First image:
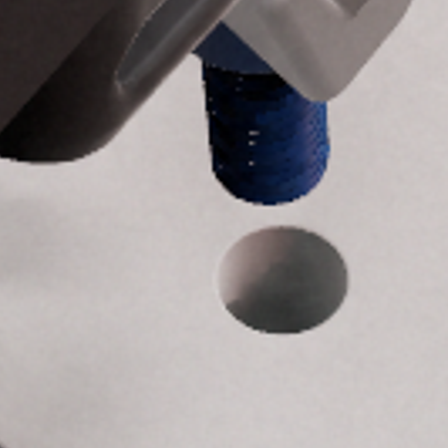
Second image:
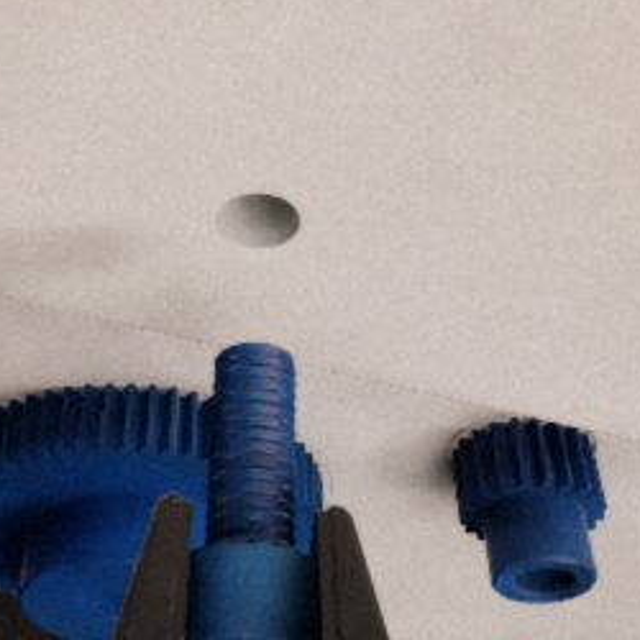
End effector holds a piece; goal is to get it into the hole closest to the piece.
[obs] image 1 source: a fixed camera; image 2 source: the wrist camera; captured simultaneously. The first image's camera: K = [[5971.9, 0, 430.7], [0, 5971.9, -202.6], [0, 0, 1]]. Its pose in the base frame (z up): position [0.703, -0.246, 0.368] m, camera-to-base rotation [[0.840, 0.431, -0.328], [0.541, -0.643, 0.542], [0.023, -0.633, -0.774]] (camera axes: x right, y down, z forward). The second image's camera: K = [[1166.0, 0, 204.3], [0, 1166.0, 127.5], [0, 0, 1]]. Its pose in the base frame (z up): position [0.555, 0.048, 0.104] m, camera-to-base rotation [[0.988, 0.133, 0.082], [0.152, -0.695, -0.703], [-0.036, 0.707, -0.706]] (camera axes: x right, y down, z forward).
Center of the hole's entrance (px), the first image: (281, 279)
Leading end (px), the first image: (270, 160)
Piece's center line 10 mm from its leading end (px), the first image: (264, 79)
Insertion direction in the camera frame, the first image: [-0.02, 0.63, 0.77]
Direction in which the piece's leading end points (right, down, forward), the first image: [0.02, 0.58, 0.81]
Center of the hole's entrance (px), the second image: (257, 222)
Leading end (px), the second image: (255, 363)
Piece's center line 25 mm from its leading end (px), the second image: (247, 626)
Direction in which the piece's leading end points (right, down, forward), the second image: [0.05, -0.76, 0.65]
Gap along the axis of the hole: 16 mm
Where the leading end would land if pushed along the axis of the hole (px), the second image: (256, 233)
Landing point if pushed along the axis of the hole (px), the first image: (270, 298)
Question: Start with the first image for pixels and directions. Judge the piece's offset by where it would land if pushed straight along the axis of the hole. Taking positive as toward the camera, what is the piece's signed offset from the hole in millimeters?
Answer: +2 mm
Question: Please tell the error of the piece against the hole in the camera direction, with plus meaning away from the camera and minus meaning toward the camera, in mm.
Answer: -2 mm
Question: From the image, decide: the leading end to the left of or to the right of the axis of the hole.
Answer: Left
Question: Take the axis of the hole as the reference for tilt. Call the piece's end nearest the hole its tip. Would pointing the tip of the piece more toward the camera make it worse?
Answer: No
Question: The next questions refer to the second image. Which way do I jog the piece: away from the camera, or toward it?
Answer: toward
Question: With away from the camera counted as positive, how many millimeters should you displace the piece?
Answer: -2 mm
